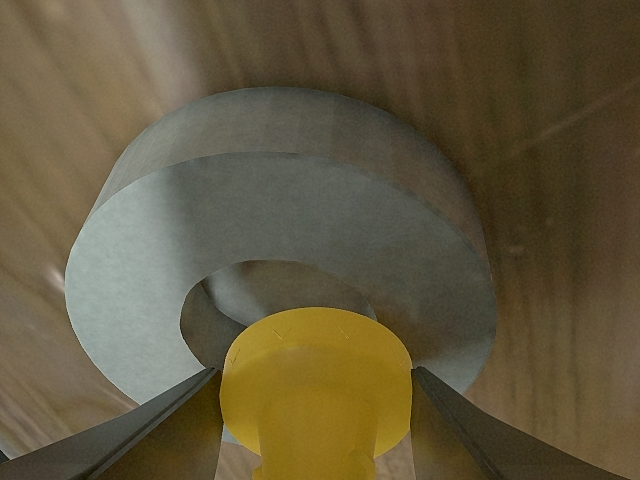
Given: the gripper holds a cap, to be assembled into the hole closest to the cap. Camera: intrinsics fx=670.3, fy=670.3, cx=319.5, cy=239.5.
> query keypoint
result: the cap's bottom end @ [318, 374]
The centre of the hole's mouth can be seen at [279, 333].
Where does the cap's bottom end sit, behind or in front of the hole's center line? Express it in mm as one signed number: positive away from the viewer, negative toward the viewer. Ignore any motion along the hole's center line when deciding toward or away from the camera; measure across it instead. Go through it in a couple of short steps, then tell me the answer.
Leading end at [318, 374], hole at [279, 333]
Gap along the axis ≈ 5.9 mm
Pushed straight in, it lands at [319, 353]
Its miss has a component of 15.9 px away from the viewer
Scale that way ≈ 3.01 px/mm
Offset = 15.9 / 3.01 = 5.3 mm
=> 5.3
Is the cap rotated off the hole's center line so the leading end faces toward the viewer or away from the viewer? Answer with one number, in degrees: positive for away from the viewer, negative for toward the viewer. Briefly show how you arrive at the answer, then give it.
If it were straight, the cap would be seen about 52° from end-on
It's seen about 49° from end-on
Its back end leans 52 - 49 = 3° toward the viewer, so its leading end points away from the viewer
=> 3
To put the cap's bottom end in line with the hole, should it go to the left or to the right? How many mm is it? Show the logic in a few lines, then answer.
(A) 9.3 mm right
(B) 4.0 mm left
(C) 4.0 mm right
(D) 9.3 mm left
Leading end at [318, 374], hole at [279, 333]
Gap along the axis ≈ 5.9 mm
Pushed straight in, it lands at [319, 353]
Its miss has a component of 42.3 px to the right
Scale that way ≈ 4.56 px/mm
Offset = 42.3 / 4.56 = 9.3 mm
=> D
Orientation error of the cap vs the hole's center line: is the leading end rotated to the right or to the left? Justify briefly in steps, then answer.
Leading end at [318, 374]
20 mm back along its center line: [316, 455]
If it were straight, that would be at [312, 457]
The difference has a component of 3.3 px to the right
At about 5.2 px/mm, that's 3.3 / 5.2 = 0.6 mm
Its back end leans asin(0.6 / 20) = 2° that way, so its leading end points to the left
=> left
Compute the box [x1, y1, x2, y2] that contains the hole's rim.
[180, 259, 380, 394]
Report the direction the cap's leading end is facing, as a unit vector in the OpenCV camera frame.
[0.02, -0.61, 0.79]
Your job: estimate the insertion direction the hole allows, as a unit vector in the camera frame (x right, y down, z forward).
[0.06, -0.65, 0.76]
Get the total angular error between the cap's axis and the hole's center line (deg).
3°
